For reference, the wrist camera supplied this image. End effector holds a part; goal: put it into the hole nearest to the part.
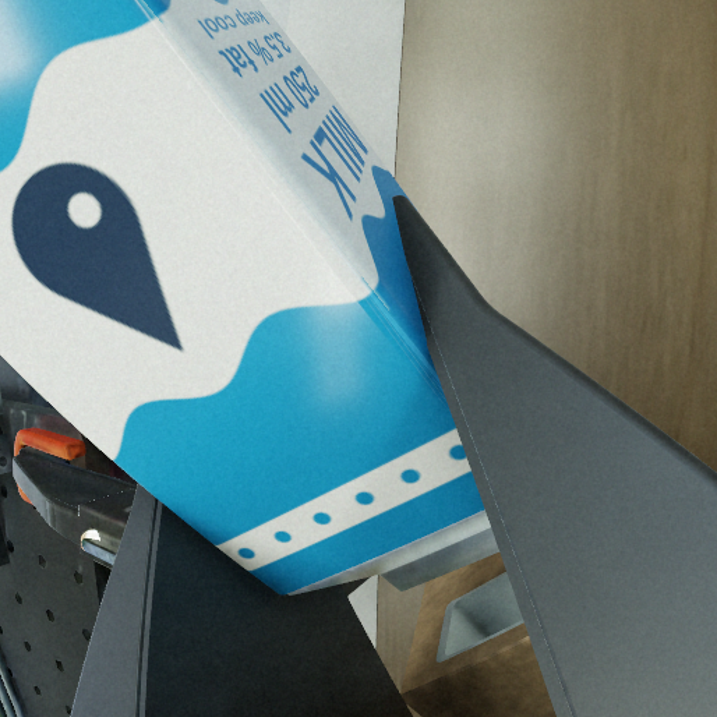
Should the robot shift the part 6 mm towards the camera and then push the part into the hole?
No. That move goes the wrong way. Swing the part's rear end 19.0 degrees away from the camera, pivoting on its leading end. Shift the part 6 mm away from the camera. Then guide it straight in.
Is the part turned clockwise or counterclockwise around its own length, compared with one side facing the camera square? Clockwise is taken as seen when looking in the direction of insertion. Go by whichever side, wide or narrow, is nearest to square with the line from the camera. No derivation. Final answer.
Clockwise
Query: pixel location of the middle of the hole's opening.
(527, 588)
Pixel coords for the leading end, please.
(491, 552)
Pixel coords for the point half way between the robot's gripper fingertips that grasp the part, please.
(307, 295)
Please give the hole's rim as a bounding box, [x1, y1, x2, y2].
[444, 514, 619, 658]
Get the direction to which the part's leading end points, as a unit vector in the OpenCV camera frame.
[0.55, 0.67, 0.51]
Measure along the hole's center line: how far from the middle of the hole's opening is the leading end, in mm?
14 mm
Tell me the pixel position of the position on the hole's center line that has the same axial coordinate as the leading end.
(483, 539)
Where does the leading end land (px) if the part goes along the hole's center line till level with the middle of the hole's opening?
(537, 602)
